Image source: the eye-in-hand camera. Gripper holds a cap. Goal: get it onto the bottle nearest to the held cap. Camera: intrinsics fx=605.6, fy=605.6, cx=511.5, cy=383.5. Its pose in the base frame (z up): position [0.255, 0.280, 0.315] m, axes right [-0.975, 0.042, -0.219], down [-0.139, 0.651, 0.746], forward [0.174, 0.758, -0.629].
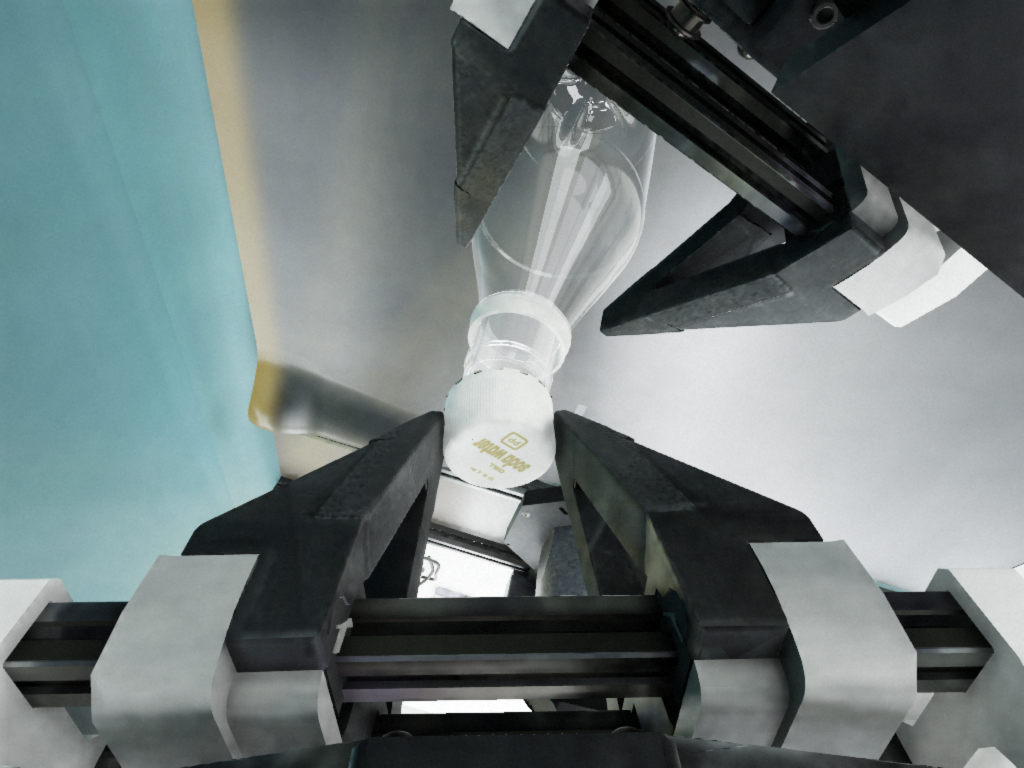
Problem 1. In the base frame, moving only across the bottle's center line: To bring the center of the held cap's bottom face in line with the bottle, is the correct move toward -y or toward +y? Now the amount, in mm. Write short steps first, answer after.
Move to the right ≈ -0.3 mm, along [-0.97, 0.24, 0.00]
Move away from the viewer ≈ -1.7 mm, along [0.24, 0.97, 0.00]
y: -0.3 × 0.24 + -1.7 × 0.97 = -1.7 mm
Final answer: -y, 1.7 mm

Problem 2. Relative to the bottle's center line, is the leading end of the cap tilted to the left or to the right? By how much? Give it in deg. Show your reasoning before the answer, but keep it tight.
Leading end at (498, 406)
10 mm back along its center line: (499, 433)
If it were straight, that would be at (490, 434)
The difference has a component of 8.1 px to the right
At about 3.68 px/mm, that's 8.1 / 3.68 = 2.2 mm
Its rear end leans asin(2.2 / 10) = 13° that way, so its leading end points to the left
Final answer: left, 13°

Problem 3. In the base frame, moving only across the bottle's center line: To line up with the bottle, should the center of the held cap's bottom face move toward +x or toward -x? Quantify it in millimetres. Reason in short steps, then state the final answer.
Move to the right ≈ -0.3 mm, along [-0.97, 0.24, 0.00]
Move away from the viewer ≈ -1.7 mm, along [0.24, 0.97, 0.00]
x: -0.3 × -0.97 + -1.7 × 0.24 = -0.1 mm
Final answer: -x, 0.1 mm

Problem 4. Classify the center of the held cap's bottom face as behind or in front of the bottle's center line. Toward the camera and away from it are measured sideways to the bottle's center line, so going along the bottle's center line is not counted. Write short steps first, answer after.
Leading end at (498, 406), bottle at (504, 385)
Gap along the axis ≈ 6.3 mm
Pushed straight on, it lands at (504, 389)
Its miss has a component of 3.6 px away from the viewer
Scale that way ≈ 2.15 px/mm
Offset = 3.6 / 2.15 = 1.7 mm
Final answer: behind

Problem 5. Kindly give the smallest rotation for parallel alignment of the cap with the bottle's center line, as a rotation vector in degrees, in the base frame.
[-5, 14, 0]

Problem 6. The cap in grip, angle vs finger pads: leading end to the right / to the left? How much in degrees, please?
0°

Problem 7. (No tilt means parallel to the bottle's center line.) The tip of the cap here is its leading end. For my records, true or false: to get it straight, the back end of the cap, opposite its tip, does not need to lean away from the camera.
False

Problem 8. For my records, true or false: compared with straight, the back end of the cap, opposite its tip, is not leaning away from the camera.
True

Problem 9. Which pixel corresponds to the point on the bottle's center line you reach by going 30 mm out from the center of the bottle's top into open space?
(477, 473)

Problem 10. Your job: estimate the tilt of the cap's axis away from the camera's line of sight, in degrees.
47°
